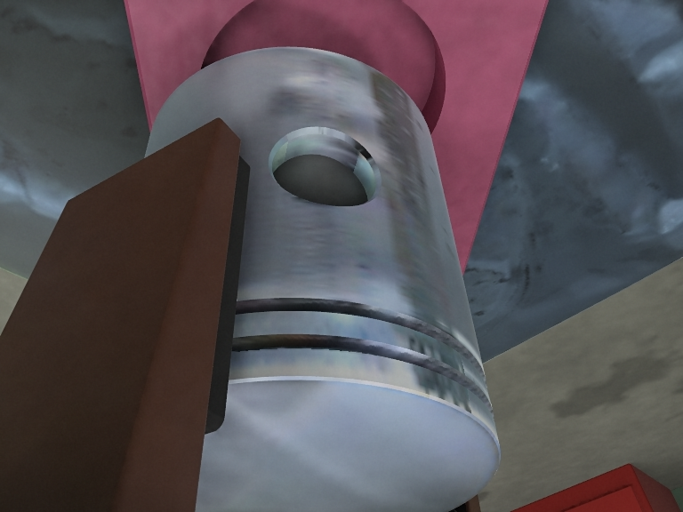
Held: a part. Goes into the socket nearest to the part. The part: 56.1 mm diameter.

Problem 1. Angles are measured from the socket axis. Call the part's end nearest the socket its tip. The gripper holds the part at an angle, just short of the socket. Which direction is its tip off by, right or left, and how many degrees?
Right, 5 degrees
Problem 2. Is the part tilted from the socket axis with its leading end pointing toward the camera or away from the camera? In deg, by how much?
toward, 2°
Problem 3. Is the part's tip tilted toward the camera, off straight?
Yes.
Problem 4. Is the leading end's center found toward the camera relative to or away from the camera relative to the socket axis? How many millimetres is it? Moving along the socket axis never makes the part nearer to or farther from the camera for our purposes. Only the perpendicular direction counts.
toward, 1.6 mm
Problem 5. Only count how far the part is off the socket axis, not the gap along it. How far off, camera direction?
1.6 mm too close to the camera.
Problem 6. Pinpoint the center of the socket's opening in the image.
x=324, y=104
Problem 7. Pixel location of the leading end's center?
x=293, y=174
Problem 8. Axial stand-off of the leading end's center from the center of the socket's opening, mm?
25.1 mm
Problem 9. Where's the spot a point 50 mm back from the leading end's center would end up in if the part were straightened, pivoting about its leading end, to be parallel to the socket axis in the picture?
x=320, y=393
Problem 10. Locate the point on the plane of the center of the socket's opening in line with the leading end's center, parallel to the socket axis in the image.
x=284, y=104
